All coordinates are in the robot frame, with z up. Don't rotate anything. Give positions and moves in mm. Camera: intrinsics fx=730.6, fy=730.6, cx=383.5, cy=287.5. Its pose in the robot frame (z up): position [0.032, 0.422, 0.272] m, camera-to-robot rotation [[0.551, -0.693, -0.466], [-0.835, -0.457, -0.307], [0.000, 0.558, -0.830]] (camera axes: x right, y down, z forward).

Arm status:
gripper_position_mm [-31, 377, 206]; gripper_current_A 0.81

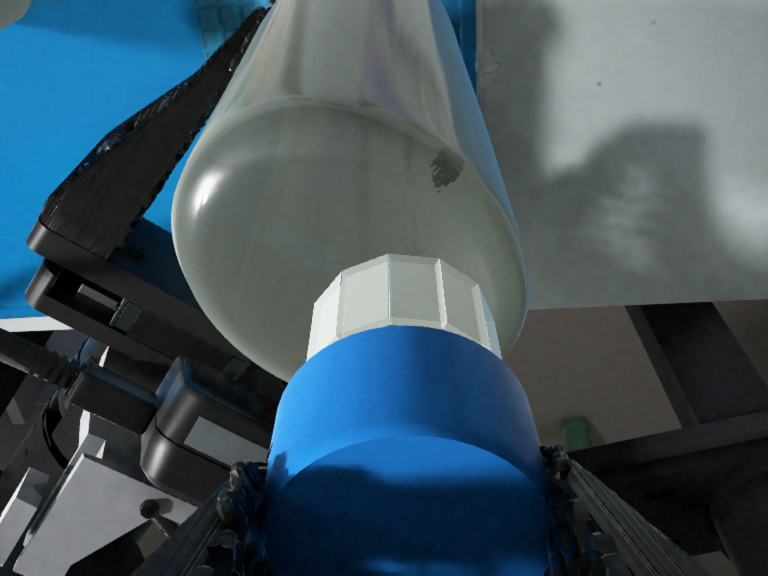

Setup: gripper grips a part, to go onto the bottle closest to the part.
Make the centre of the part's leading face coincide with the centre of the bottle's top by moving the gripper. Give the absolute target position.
[-31, 377, 199]
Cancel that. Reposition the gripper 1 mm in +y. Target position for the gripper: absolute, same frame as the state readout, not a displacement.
[-31, 378, 206]
